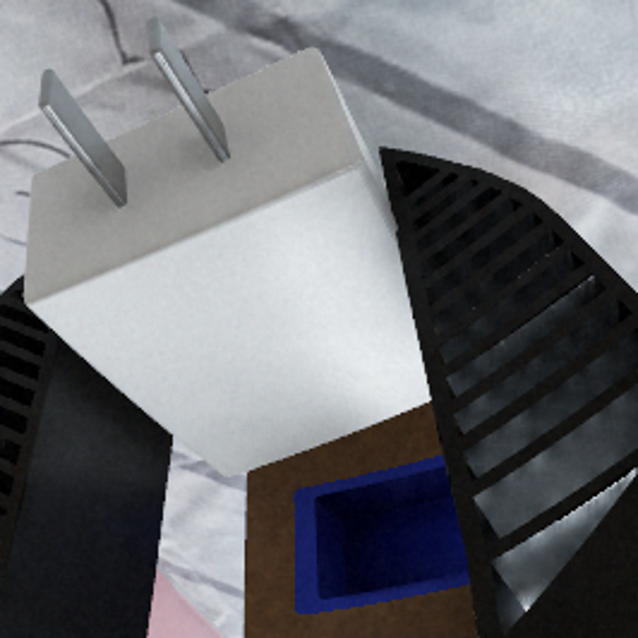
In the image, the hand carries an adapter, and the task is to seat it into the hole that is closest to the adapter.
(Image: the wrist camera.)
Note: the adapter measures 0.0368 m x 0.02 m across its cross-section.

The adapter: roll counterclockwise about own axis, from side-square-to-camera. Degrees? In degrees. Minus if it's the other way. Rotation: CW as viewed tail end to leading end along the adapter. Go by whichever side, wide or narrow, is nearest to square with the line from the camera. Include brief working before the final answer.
Across its leading end, its midline runs from (215,423) to (451,328)
Square to the camera, that would run from (227,454) to (432,301)
So it's rolled about 18° clockwise
=> -18
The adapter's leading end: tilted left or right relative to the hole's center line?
left
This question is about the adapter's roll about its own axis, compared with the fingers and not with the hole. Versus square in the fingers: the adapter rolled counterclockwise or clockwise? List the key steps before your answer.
Across its leading end, its midline runs from (215,423) to (451,328)
Square in the fingers, that would run from (214,402) to (457,349)
So it's rolled about 11° counterclockwise
=> counterclockwise
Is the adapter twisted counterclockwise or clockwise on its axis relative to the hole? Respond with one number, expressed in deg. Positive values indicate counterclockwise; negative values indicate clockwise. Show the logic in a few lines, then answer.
Across its leading end, its midline runs from (215,423) to (451,328)
Matched to the hole, that would run from (214,405) to (456,346)
So it's rolled about 10° counterclockwise
=> 10
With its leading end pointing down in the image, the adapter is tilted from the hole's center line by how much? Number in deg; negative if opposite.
-4
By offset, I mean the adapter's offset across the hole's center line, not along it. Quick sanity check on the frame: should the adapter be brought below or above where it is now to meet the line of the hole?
Below
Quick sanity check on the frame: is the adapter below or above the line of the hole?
Above
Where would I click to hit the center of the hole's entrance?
(418,526)
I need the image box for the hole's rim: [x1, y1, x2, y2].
[314, 446, 537, 600]
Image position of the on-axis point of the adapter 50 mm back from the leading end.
(158,148)
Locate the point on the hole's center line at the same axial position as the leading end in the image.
(329,432)
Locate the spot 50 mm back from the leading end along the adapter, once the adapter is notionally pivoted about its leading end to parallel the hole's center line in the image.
(142,132)
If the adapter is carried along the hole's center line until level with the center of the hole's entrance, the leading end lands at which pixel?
(416,482)
